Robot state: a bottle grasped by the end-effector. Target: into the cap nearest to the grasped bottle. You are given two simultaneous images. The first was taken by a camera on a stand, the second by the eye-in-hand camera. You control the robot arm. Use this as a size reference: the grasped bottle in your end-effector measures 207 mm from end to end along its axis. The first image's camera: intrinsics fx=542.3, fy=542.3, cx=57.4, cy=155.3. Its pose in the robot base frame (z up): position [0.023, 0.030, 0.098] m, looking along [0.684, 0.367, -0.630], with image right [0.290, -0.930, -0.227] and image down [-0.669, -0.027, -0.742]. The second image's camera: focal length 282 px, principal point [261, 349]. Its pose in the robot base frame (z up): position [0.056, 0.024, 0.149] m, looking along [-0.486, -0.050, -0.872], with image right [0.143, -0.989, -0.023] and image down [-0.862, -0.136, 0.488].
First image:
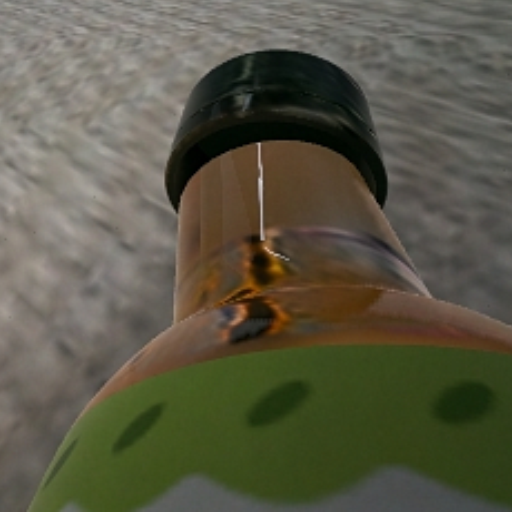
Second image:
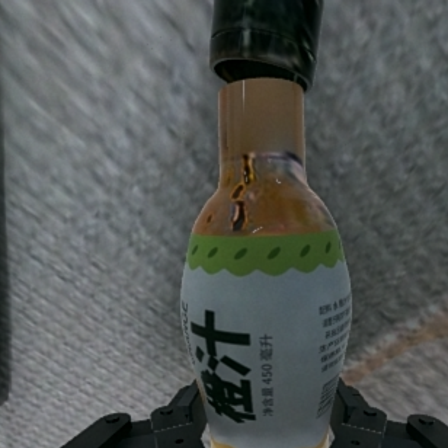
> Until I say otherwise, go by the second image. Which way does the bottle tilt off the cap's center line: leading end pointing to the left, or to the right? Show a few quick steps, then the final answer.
Leading end at [260, 94]
50 mm back along its center line: [264, 261]
If it were straight, that would be at [242, 259]
The difference has a component of 22.1 px to the right
At about 2.55 px/mm, that's 22.1 / 2.55 = 8.7 mm
Its back end leans asin(8.7 / 50) = 10° that way, so its leading end points to the left
Answer: Left

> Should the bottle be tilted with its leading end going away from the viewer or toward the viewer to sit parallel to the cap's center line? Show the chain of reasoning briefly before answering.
If it were straight, the bottle would be seen about 78° from end-on
It's seen about 76° from end-on
Its back end leans 78 - 76 = 2° toward the viewer, so its leading end points away from the viewer
Answer: Toward

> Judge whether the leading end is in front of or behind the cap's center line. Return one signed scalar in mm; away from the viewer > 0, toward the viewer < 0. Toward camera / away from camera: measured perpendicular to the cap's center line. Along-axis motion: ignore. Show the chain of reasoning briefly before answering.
The second image: leading end at [260, 94], cap at [261, 80]
The first image: leading end at [269, 209], cap at [268, 193]
Let g be the gap along the axis, d the offset away from the second image's camera, and s the offset to the right in the second image
s ≈ 0.2 mm
In the second image it looks 3.2 mm out along the axis: 0.97 g + 0.24 d = 3.2
In the first image it looks 2.2 mm out along the axis: 0.72 g + 0.69 d + 0.04 s = 2.2
Solving: g = 3.4 mm, d = -0.4 mm
Answer: -0.4
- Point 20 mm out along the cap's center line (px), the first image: [264, 306]
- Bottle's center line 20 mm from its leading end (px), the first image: [296, 328]
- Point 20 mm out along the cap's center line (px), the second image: [253, 158]
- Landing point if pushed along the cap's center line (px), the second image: [262, 79]
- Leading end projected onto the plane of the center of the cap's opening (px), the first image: [269, 192]

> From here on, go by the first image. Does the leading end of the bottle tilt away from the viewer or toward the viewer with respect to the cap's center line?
Away

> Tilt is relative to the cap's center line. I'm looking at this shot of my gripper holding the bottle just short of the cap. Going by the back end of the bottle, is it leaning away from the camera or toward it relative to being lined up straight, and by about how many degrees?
Toward the camera, 2°
